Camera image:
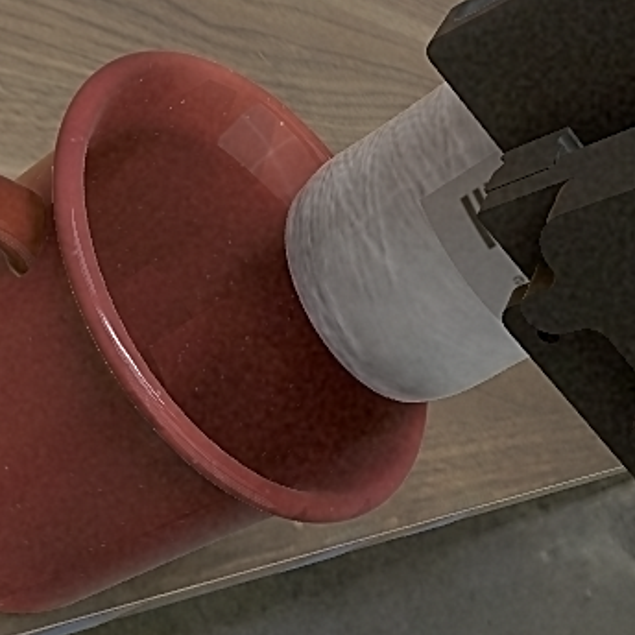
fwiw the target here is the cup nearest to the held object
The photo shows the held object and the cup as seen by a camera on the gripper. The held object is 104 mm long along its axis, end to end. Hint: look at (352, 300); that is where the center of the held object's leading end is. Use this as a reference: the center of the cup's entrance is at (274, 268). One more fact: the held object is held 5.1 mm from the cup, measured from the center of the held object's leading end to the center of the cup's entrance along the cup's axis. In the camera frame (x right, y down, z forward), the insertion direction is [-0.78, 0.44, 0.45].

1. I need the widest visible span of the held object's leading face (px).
219
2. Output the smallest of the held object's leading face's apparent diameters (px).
98
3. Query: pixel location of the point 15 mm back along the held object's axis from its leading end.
(415, 263)
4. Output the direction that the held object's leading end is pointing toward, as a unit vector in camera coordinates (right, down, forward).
[-0.79, 0.48, 0.39]
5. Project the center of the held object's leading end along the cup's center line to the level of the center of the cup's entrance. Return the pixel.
(332, 311)
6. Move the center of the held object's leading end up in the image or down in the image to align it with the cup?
Up
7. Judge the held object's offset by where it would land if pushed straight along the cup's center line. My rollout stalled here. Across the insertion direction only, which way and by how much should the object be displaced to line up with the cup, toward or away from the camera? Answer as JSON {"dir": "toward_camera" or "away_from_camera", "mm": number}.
{"dir": "toward_camera", "mm": 10}
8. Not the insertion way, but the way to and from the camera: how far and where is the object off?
10 mm too far from the camera
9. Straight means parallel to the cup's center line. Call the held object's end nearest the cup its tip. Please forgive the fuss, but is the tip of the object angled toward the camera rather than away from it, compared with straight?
Yes
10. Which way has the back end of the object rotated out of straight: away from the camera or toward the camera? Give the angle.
Away from the camera, 4.1°
